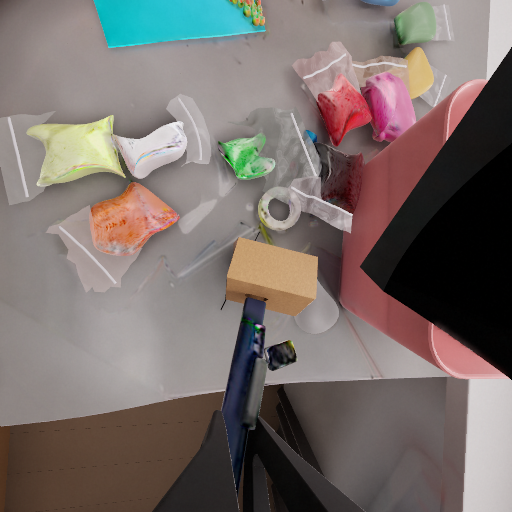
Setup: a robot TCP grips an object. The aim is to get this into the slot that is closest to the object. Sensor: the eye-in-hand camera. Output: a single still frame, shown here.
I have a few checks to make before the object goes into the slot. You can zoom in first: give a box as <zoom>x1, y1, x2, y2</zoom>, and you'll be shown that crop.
<zoom>220, 250, 340, 370</zoom>
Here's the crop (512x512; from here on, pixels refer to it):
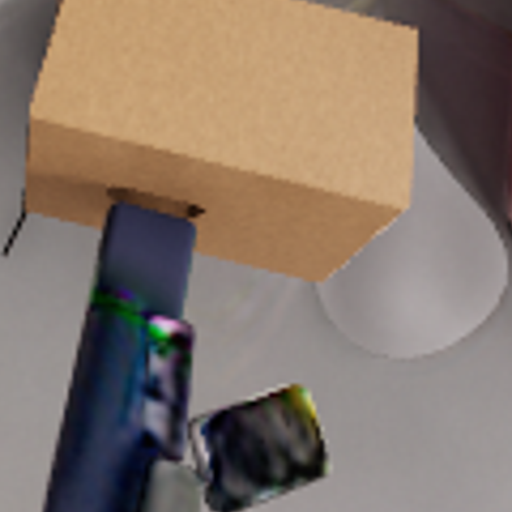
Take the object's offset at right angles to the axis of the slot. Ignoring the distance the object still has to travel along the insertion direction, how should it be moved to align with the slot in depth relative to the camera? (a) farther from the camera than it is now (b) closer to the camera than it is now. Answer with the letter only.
a
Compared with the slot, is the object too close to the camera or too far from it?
Too close
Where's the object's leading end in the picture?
[153, 213]
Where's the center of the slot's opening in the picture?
[155, 203]
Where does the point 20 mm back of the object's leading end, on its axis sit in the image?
[126, 342]
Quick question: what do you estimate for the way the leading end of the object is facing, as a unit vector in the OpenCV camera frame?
[0.19, -0.79, 0.58]
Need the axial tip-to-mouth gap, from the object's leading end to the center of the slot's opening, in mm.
3
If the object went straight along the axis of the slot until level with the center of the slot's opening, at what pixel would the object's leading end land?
[157, 195]
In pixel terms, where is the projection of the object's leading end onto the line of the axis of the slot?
[152, 220]
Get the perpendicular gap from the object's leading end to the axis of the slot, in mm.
3
